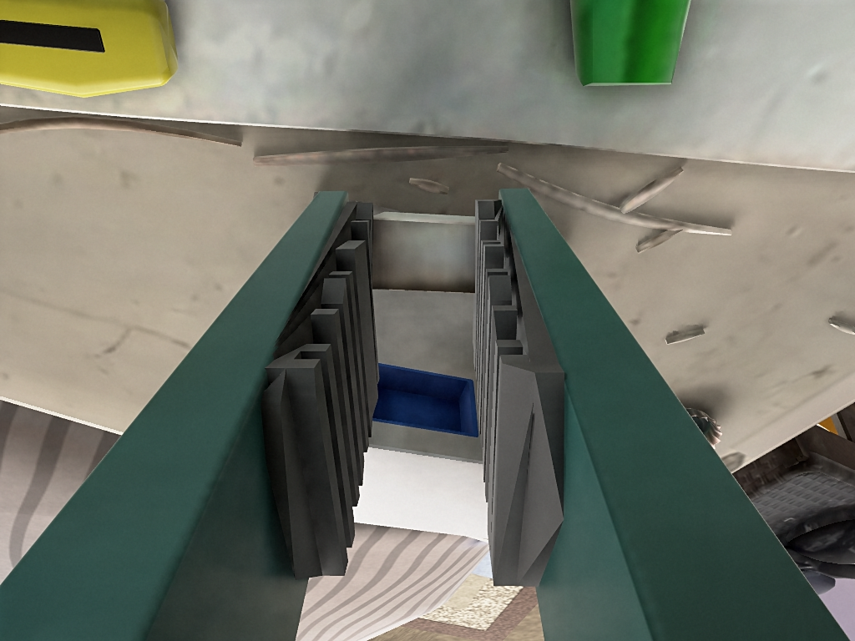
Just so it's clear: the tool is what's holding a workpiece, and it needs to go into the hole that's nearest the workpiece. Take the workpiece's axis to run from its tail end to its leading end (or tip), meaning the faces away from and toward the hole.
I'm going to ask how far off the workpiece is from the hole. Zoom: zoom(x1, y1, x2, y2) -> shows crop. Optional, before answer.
zoom(260, 70, 630, 440)
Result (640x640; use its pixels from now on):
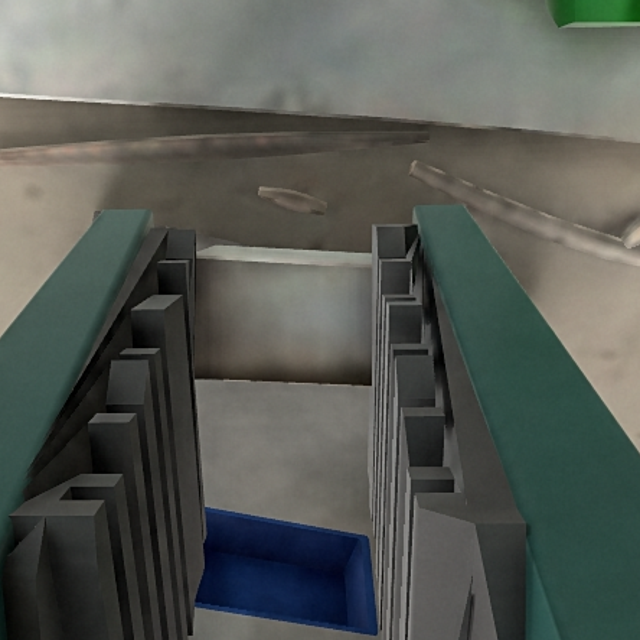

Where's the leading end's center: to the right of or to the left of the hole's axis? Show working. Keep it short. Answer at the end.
Leading end at (292, 371), hole at (275, 567)
Gap along the axis ≈ 25.6 mm
Pushed straight in, it lands at (228, 558)
Its miss has a component of 47.2 px to the left
Scale that way ≈ 9.5 px/mm
Offset = 47.2 / 9.5 = 5.0 mm
=> Left

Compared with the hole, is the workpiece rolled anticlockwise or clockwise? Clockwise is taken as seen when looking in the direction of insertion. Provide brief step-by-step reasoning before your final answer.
Across its leading end, its midline runs from (191, 366) to (396, 375)
Matched to the hole, that would run from (188, 371) to (394, 370)
So it's rolled about 13° clockwise
=> Clockwise

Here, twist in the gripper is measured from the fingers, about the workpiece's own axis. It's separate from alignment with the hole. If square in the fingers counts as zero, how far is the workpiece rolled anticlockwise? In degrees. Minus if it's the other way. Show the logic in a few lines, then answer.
Across its leading end, its midline runs from (191, 366) to (396, 375)
Square in the fingers, that would run from (189, 369) to (396, 372)
So it's rolled about 8° clockwise
=> -8

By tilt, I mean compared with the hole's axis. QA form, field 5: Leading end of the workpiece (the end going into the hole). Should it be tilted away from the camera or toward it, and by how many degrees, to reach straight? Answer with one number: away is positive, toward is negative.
23°

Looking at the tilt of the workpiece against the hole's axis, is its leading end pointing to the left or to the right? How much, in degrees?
19° right

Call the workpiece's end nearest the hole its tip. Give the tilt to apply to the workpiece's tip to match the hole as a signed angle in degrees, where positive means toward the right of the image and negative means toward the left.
-19°
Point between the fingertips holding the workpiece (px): (285, 350)
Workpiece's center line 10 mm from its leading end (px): (294, 255)
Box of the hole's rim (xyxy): [178, 507, 368, 629]
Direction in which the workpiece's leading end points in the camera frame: [-0.01, 0.96, 0.27]
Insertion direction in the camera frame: [-0.26, 0.72, 0.64]
